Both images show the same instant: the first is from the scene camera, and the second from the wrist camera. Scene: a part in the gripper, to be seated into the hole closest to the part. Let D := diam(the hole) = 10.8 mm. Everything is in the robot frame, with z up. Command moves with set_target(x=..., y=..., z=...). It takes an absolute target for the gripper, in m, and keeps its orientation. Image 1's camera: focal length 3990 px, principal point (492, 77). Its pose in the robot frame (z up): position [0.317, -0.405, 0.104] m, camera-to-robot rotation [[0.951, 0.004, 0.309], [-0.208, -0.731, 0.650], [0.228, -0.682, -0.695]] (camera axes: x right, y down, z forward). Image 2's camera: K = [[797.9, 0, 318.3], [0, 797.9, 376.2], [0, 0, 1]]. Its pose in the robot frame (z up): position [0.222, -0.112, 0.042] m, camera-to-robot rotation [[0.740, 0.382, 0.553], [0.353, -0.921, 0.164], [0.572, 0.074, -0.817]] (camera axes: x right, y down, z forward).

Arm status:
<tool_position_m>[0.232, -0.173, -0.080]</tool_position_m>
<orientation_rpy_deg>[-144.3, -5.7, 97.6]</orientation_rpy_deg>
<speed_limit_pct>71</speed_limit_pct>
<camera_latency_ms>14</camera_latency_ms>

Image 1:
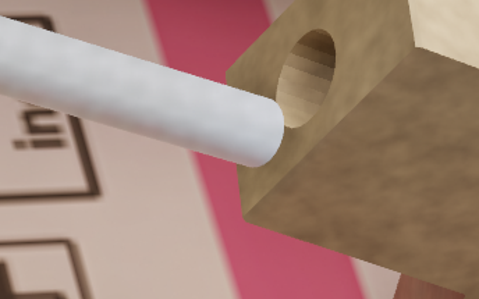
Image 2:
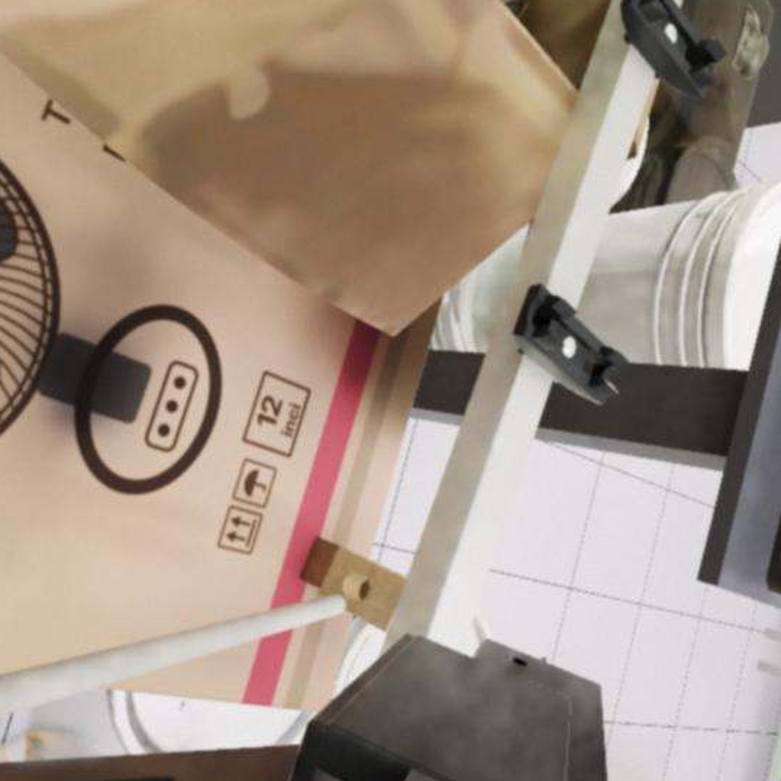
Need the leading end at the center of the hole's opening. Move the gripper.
set_target(x=0.239, y=-0.165, z=-0.080)
